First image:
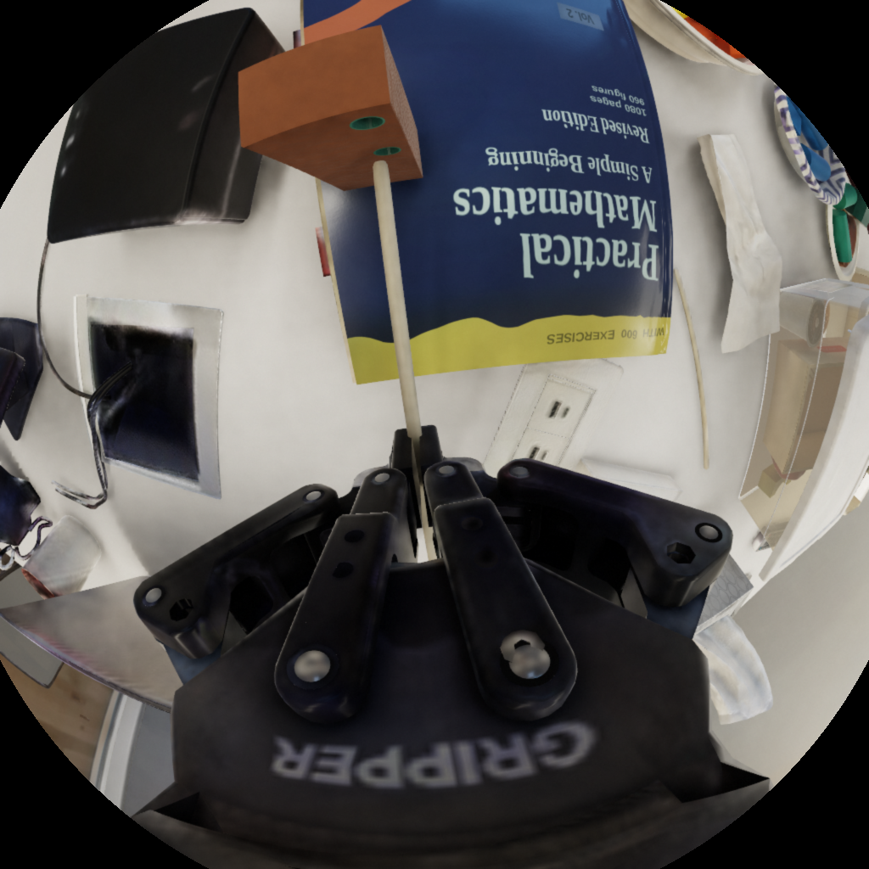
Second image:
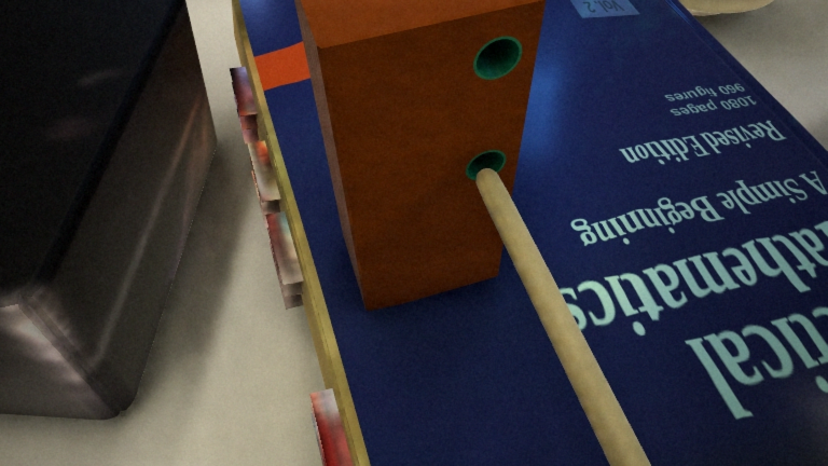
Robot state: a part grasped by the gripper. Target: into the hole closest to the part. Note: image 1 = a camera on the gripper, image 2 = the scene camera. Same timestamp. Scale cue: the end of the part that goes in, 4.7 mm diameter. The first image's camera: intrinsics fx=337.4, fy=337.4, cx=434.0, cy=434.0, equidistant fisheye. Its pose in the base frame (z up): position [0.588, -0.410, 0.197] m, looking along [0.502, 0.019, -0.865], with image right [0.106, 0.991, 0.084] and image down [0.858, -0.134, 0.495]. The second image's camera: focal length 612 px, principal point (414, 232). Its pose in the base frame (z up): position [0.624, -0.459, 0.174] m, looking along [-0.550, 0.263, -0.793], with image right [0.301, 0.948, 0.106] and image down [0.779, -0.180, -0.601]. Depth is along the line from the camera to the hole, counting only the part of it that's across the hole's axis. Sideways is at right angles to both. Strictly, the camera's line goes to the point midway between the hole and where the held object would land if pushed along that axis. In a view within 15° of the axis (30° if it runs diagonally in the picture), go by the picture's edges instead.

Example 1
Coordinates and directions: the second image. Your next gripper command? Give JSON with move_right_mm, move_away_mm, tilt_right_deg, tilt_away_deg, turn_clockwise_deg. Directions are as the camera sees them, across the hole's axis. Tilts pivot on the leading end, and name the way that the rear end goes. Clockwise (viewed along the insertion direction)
{"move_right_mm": 1.0, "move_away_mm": 3.5, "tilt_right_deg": 0, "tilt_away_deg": 1, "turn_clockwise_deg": 0}
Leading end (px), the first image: (379, 162)
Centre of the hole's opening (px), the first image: (387, 151)
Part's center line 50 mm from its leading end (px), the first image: (398, 317)
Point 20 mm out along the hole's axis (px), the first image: (394, 209)
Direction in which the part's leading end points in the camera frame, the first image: [-0.10, -0.87, -0.49]
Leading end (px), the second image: (484, 174)
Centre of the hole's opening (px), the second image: (485, 165)
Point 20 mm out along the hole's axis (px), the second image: (527, 246)
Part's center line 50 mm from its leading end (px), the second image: (612, 429)
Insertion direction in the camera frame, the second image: [-0.30, -0.78, 0.55]
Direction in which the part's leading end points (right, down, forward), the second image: [-0.29, -0.77, 0.57]
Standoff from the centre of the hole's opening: 4 mm
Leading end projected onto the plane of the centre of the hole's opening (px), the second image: (476, 158)
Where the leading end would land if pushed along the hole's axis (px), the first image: (378, 150)
